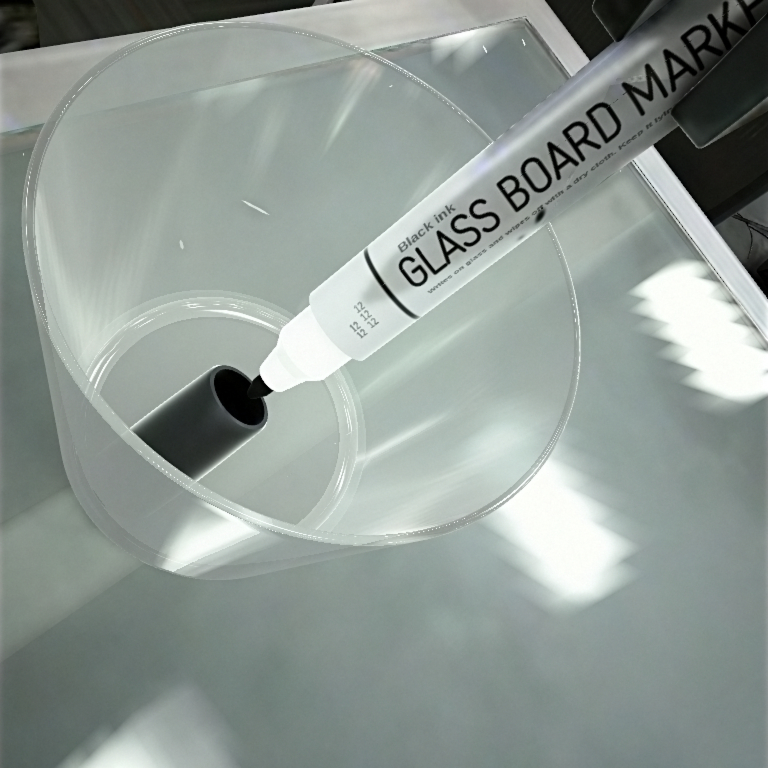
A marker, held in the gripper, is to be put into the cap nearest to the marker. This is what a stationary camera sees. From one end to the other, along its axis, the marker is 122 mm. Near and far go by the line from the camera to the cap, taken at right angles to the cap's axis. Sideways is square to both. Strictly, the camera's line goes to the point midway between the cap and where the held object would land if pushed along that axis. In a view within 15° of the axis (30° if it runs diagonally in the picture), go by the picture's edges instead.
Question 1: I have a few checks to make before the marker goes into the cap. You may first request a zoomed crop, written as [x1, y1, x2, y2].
[150, 320, 330, 500]
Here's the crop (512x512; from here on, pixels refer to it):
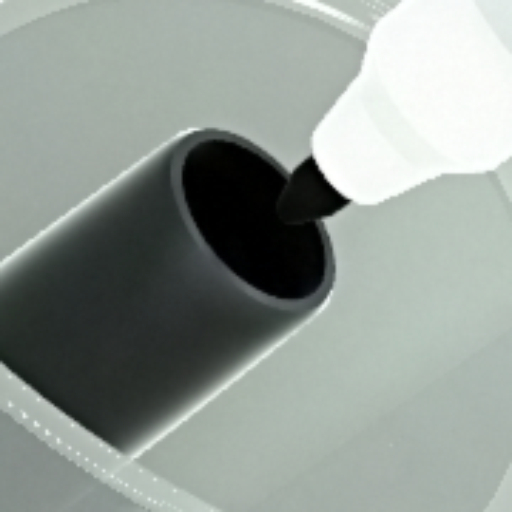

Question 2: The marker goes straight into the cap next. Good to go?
Yes. It's lined up and straight, so slide it straight in.

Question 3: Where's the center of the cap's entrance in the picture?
[256, 218]

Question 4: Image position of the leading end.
[282, 216]

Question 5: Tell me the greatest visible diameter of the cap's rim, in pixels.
189

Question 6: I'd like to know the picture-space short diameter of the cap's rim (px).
102

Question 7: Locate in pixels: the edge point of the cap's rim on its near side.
[212, 251]

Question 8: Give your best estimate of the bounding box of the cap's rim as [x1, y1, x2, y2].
[181, 139, 325, 300]

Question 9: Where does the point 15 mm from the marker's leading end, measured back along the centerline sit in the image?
[435, 95]

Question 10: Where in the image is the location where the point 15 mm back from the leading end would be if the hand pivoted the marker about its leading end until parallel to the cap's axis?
[437, 99]

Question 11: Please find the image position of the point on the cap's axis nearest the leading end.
[283, 198]

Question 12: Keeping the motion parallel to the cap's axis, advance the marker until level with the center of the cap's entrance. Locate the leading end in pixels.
[255, 236]
